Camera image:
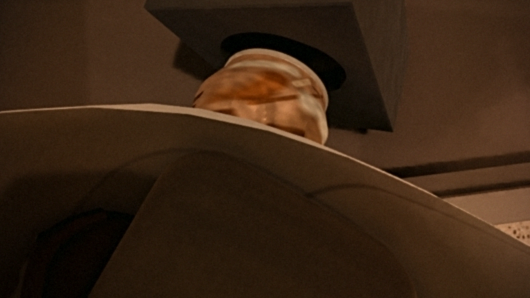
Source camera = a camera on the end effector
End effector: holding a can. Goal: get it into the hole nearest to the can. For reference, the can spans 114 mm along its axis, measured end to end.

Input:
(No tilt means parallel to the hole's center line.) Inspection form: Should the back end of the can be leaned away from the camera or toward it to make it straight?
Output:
The back end should be leaned 19° away from the camera.
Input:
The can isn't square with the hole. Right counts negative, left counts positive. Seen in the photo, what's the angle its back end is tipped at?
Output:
7°
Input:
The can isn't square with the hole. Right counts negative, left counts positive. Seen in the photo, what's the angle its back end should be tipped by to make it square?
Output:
-7°
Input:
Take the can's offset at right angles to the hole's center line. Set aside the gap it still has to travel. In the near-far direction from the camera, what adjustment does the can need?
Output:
Move it farther from the camera.
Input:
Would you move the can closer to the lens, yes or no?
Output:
No
